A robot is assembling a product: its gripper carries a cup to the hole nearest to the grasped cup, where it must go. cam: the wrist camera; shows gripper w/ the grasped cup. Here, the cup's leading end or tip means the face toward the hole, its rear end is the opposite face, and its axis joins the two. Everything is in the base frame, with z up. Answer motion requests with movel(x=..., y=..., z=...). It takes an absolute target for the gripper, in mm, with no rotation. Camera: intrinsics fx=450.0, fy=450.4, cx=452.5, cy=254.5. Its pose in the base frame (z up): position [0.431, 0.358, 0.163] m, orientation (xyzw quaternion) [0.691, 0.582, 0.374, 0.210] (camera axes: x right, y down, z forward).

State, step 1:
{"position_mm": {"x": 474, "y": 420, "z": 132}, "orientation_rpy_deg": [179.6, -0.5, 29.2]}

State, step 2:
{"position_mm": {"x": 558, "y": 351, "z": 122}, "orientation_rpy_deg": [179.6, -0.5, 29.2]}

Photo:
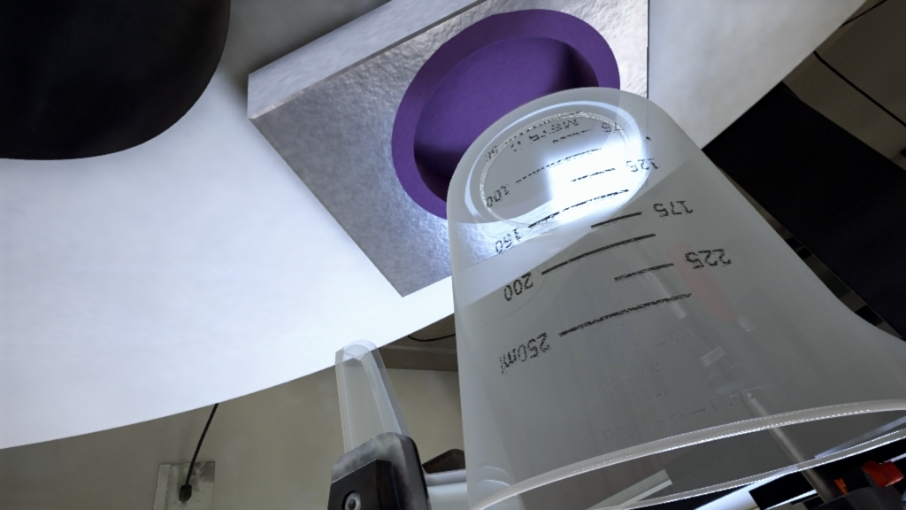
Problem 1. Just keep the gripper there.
movel(x=558, y=351, z=122)

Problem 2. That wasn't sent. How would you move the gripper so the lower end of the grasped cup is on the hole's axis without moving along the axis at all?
movel(x=570, y=351, z=122)

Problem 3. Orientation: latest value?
[179.6, -0.5, 29.2]

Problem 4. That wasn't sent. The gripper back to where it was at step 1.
movel(x=474, y=420, z=132)
